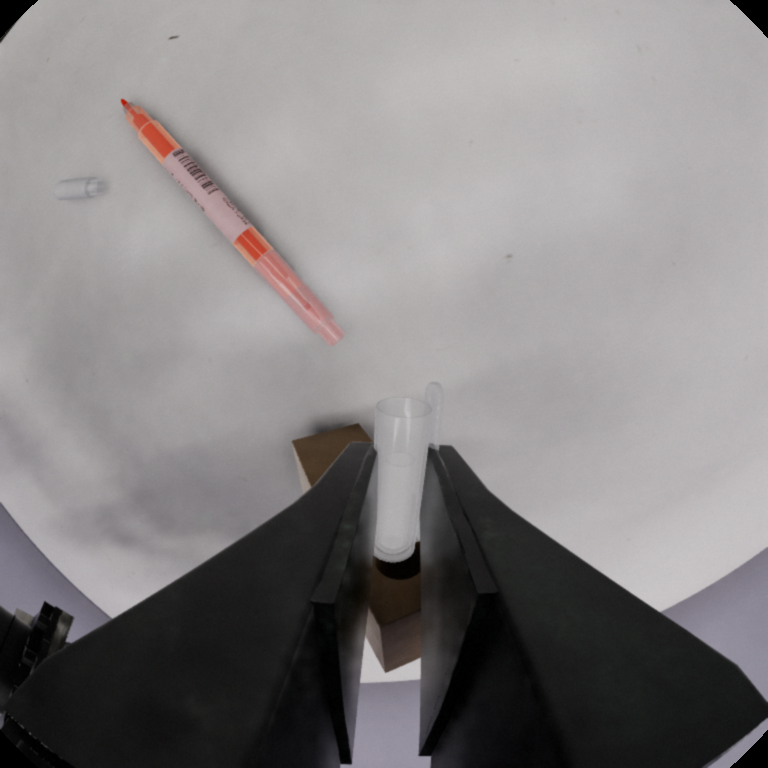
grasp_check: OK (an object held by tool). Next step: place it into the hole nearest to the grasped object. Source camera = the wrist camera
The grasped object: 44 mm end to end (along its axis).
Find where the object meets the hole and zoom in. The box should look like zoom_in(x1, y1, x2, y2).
zoom_in(240, 320, 590, 670)
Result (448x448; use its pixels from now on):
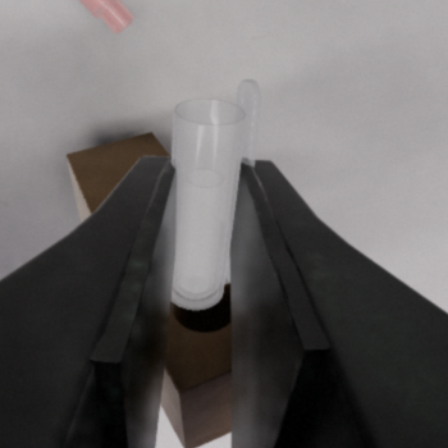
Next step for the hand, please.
Tilt the object's tail end 5° left and 8° to the near side, pivoting on its leading end. Shift the object 2.2 mm right and 2.0 mm to the far side. Then push it straight in.
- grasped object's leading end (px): (202, 288)
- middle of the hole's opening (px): (212, 301)
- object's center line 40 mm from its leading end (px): (219, 107)
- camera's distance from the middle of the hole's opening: 10.4 cm
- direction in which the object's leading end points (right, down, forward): [-0.05, 0.95, 0.31]
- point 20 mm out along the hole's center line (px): (213, 240)
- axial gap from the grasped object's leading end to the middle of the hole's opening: 7.6 mm
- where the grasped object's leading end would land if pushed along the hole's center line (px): (202, 308)
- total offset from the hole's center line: 3.0 mm
